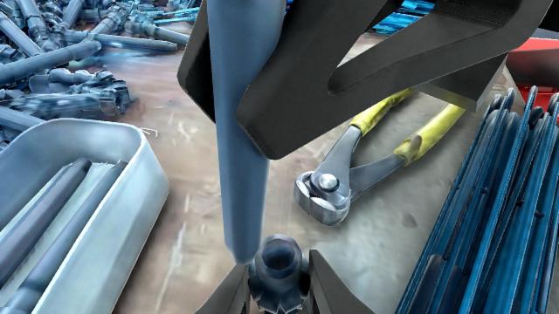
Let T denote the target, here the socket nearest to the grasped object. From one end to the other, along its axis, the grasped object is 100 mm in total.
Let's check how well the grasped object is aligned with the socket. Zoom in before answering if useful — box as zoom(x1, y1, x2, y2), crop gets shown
zoom(170, 164, 320, 314)
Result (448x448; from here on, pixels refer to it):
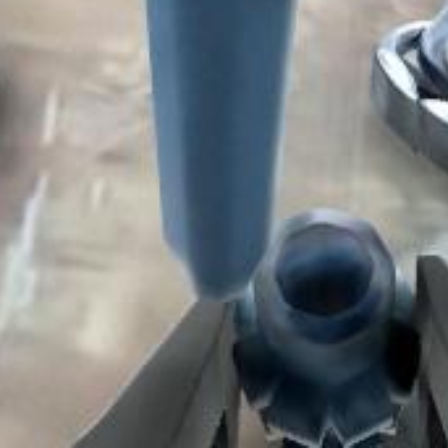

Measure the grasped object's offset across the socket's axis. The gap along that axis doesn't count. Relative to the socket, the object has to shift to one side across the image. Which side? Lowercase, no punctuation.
right

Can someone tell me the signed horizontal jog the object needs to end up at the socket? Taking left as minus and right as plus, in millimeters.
+10.6 mm

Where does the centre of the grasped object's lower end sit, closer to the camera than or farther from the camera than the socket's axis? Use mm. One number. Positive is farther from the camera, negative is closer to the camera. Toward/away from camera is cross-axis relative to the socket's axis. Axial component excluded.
-0.8

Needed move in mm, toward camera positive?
-0.8 mm

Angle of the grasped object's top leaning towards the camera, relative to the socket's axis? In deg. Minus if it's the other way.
-2

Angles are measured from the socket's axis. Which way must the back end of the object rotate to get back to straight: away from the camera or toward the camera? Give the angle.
Toward the camera, 2°

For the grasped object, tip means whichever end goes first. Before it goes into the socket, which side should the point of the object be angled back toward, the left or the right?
It should be angled back toward the right.

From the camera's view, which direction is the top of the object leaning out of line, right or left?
Right
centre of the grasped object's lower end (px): (218, 271)
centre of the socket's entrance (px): (323, 268)
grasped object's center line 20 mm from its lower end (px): (220, 153)
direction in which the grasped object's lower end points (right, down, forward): [-0.09, 0.72, 0.68]
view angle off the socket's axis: 25°
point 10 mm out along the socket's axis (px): (322, 222)
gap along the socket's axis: 4.7 mm
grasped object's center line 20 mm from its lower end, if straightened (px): (194, 164)
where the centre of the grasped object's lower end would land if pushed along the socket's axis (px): (223, 291)
